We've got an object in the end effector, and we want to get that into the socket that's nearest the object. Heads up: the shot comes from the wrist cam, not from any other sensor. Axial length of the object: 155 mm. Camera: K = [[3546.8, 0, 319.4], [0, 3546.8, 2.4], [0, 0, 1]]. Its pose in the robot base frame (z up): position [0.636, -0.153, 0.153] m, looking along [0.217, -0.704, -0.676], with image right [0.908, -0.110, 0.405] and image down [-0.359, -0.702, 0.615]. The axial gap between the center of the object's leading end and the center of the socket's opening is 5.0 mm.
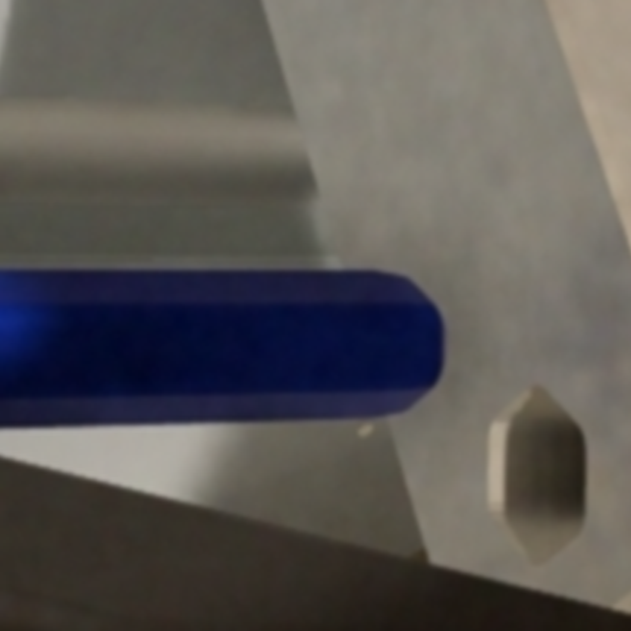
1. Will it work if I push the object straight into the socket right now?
No. Move the object 6.0 mm toward the bottom of the picture and 1.5 mm nearer to the camera. Then guide it straight in.
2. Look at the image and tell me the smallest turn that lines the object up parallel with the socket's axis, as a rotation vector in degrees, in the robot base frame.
[-1, -1, 1]
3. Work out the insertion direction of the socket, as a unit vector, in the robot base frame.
[0.86, -0.51, 0.00]
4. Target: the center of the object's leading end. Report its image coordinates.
x=423, y=343
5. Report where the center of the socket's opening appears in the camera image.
x=536, y=475
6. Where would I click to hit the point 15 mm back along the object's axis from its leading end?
x=140, y=347
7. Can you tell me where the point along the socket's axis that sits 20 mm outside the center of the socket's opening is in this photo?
x=155, y=487
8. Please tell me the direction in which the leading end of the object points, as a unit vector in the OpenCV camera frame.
[0.82, 0.05, 0.57]
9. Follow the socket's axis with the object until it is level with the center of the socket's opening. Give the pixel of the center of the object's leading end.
x=513, y=343
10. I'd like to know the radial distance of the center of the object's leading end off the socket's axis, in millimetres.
6.2 mm
